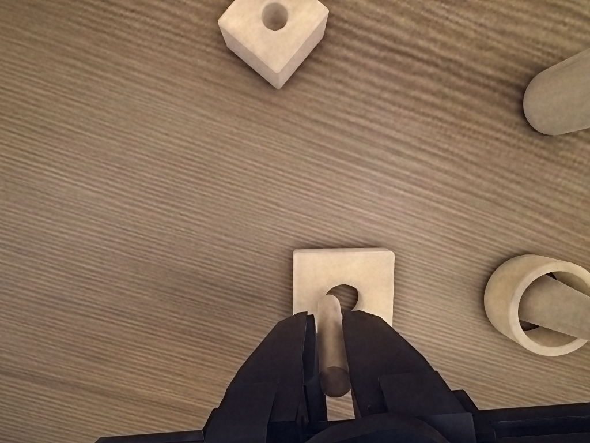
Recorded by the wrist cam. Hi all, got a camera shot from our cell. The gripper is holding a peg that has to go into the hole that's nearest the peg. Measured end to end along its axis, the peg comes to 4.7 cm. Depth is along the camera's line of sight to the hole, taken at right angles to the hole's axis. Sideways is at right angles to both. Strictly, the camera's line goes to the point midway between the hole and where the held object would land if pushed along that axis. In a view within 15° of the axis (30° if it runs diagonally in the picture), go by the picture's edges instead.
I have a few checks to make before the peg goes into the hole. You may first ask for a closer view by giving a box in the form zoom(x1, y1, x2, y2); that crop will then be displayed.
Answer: zoom(240, 230, 360, 350)
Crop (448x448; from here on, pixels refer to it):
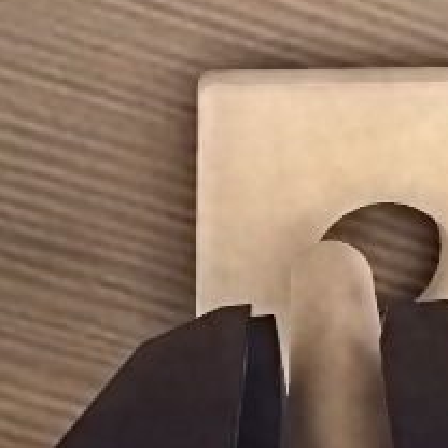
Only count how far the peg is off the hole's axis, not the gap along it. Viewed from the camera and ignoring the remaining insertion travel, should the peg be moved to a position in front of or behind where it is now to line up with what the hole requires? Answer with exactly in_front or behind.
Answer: behind
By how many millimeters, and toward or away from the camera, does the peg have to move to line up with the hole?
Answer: 4.7 mm away from the camera.
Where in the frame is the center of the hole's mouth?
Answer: [386, 279]
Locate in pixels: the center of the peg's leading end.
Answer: [330, 276]
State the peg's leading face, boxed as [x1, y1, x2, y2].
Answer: [290, 237, 371, 314]
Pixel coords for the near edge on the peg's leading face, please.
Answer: [314, 240]
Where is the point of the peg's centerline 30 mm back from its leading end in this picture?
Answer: [342, 431]
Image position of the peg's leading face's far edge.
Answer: [347, 311]
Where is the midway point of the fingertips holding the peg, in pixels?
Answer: [344, 421]
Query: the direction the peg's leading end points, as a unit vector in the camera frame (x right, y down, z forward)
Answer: [0.09, -0.14, 0.99]
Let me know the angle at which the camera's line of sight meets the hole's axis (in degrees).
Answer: 24 degrees
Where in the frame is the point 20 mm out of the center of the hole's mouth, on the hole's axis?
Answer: [427, 357]
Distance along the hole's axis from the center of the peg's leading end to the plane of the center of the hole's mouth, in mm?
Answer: 4.1 mm
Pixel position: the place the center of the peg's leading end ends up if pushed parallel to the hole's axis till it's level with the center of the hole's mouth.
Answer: [325, 262]
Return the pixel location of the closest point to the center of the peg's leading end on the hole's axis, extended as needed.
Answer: [393, 293]
